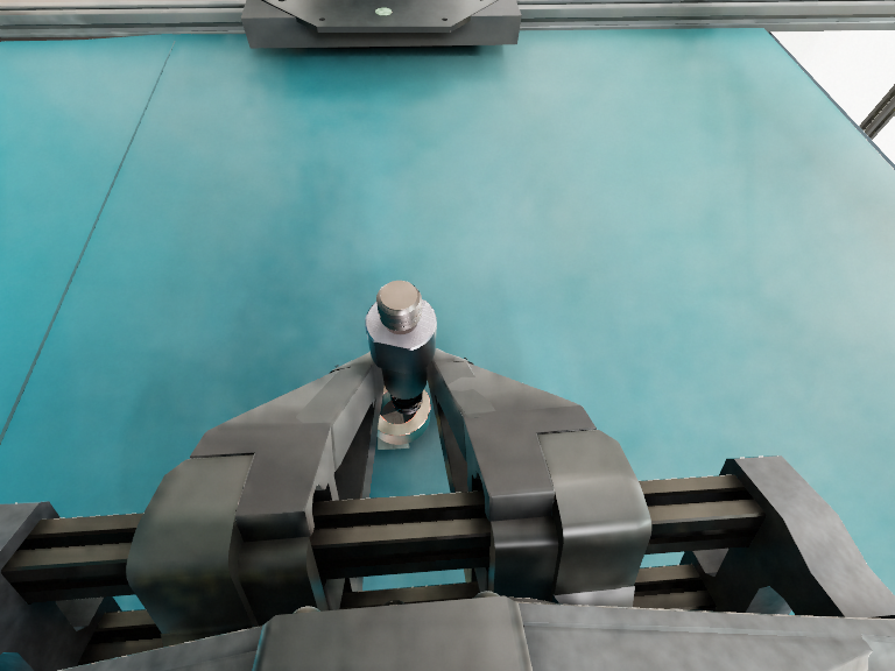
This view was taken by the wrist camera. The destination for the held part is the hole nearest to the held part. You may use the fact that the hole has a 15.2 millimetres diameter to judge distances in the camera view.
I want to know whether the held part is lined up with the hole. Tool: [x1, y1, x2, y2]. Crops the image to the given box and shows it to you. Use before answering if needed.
[350, 320, 480, 450]
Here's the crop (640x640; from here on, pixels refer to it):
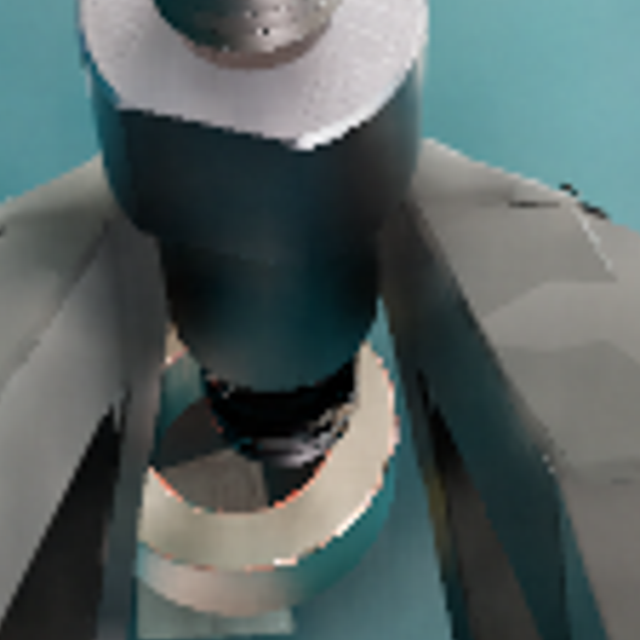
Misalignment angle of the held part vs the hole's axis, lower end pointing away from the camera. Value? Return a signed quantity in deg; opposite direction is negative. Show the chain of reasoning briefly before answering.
Lower end at (284, 404)
50 mm back along its center line: (256, 52)
If it were straight, that would be at (247, 51)
The difference has a component of 2.2 px nearer to the camera
At about 14.38 px/mm, that's 2.2 / 14.38 = 0.2 mm
Its top leans asin(0.2 / 50) = 0° that way
Answer: 0
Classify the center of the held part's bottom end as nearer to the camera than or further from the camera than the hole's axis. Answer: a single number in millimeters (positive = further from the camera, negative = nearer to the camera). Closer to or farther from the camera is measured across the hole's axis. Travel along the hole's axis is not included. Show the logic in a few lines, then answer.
Lower end at (284, 404), hole at (239, 420)
Gap along the axis ≈ 6.0 mm
Pushed straight in, it lands at (287, 435)
Its miss has a component of 21.6 px nearer to the camera
Scale that way ≈ 11.66 px/mm
Offset = 21.6 / 11.66 = 1.9 mm
Answer: -1.9
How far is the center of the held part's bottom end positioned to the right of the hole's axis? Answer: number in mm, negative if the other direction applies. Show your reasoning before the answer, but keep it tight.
Lower end at (284, 404), hole at (239, 420)
Gap along the axis ≈ 6.0 mm
Pushed straight in, it lands at (287, 435)
Its miss has a component of 46.5 px to the right
Scale that way ≈ 12.59 px/mm
Offset = 46.5 / 12.59 = 3.7 mm
Answer: +3.7
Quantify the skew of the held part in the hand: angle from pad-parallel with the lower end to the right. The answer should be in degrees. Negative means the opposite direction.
-1
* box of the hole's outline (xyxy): [143, 333, 334, 511]
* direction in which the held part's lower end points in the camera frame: [-0.04, 0.53, 0.84]
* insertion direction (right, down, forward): [-0.03, 0.53, 0.84]
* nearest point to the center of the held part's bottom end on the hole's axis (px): (234, 389)
